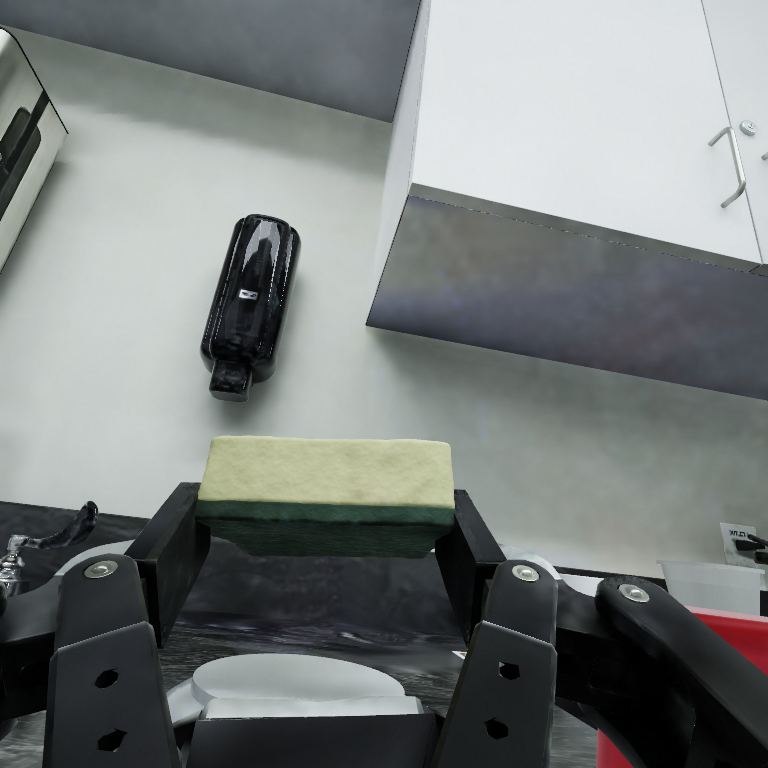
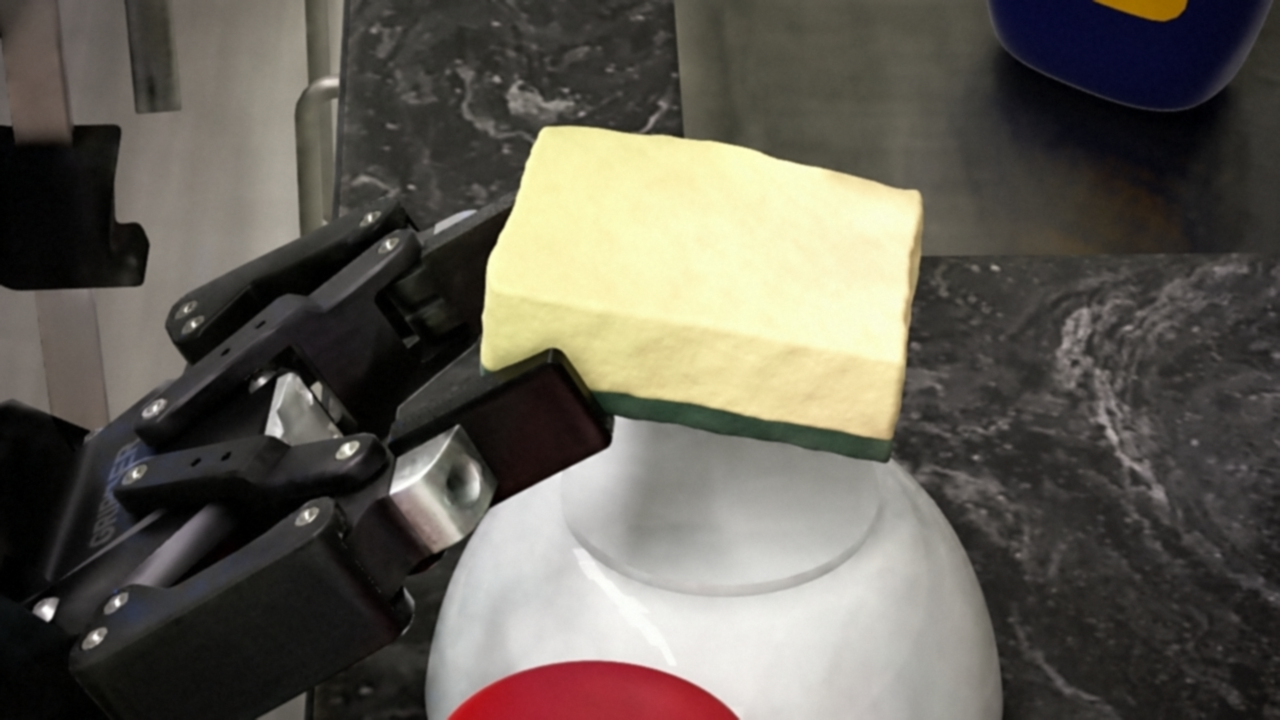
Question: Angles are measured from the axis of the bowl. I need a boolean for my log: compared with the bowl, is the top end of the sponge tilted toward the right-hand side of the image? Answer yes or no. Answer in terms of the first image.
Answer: no

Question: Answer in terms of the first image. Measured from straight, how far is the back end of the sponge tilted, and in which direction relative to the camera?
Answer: 7°, away from the camera

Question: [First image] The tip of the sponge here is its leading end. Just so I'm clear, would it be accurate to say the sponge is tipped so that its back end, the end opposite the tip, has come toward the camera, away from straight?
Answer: No

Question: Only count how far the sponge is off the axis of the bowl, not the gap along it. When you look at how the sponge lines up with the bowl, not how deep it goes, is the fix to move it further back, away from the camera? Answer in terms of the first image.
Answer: Yes

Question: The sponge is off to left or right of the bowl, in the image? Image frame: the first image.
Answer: Right

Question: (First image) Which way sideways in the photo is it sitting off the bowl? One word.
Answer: right
